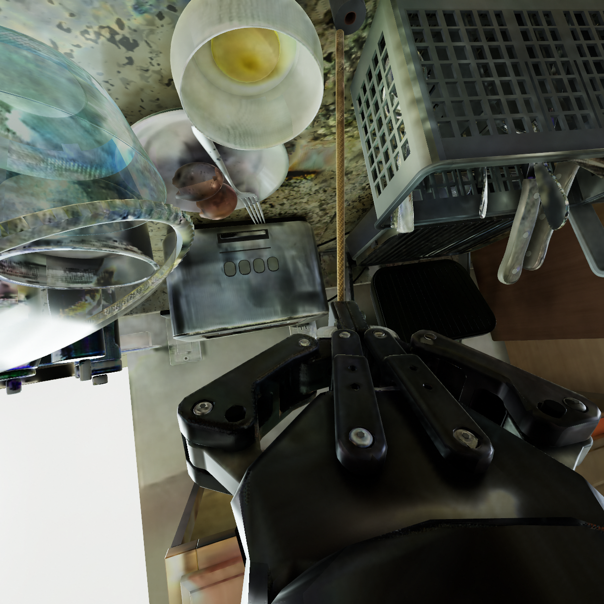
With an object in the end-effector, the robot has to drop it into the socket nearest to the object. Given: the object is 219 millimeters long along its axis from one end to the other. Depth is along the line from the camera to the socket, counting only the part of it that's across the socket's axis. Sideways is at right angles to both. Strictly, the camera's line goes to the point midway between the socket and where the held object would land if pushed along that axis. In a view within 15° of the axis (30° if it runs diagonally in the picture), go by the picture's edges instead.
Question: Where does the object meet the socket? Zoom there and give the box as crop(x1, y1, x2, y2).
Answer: crop(270, 0, 370, 100)
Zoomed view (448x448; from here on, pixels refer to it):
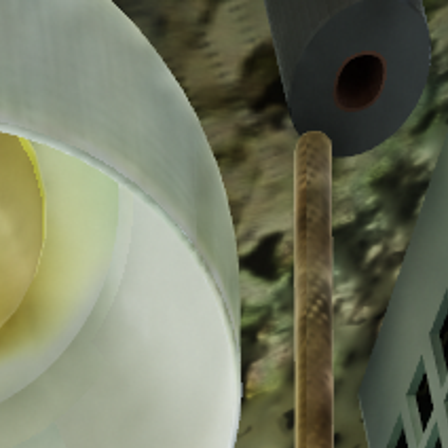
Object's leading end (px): (312, 145)
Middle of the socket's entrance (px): (359, 81)
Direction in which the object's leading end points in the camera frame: [0.00, -1.00, 0.07]
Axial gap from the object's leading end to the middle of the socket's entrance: 0.010 m
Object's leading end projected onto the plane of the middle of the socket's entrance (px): (299, 87)
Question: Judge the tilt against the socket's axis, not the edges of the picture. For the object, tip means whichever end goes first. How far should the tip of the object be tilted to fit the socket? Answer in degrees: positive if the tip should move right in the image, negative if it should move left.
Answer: -11°
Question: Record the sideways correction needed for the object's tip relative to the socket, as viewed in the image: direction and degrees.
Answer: Left, 11°
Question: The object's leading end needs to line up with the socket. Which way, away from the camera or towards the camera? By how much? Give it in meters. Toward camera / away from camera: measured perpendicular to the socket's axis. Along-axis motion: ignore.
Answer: 0.004 m away
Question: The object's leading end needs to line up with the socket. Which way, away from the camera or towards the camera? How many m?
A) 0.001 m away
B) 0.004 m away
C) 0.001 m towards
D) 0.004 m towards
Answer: B
